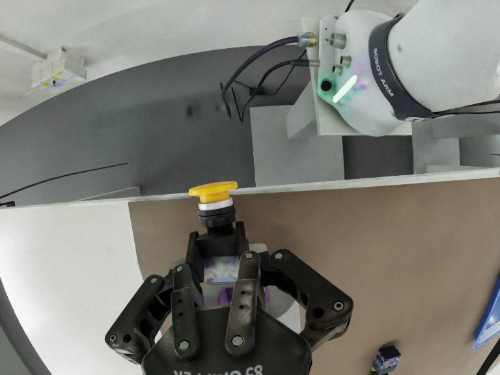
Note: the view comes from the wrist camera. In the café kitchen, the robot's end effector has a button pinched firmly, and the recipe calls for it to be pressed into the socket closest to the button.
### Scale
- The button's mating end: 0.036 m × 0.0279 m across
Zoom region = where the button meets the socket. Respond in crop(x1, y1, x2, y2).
crop(140, 140, 370, 370)
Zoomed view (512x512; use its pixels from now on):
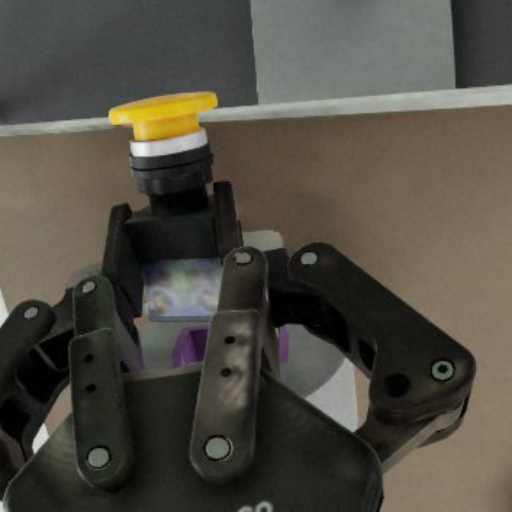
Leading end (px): x=199, y=304
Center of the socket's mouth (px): x=230, y=344
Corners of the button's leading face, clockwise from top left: x=169, y=288, x=251, y=286, x=236, y=321, x=143, y=321
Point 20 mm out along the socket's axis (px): x=220, y=301
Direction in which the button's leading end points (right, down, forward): [0.15, 0.99, 0.08]
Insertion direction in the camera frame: [0.16, 0.98, 0.10]
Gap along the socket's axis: 20.8 mm
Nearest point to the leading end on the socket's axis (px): x=220, y=299
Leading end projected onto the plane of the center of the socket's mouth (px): x=209, y=348
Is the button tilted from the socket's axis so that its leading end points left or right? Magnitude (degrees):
Left, 1 degree
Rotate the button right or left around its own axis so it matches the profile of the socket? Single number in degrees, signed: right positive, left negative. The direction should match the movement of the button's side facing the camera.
13
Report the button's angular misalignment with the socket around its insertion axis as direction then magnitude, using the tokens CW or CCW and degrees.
CW 13
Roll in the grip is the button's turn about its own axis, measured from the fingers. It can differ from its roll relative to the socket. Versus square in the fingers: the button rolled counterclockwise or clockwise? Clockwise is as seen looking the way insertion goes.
Clockwise
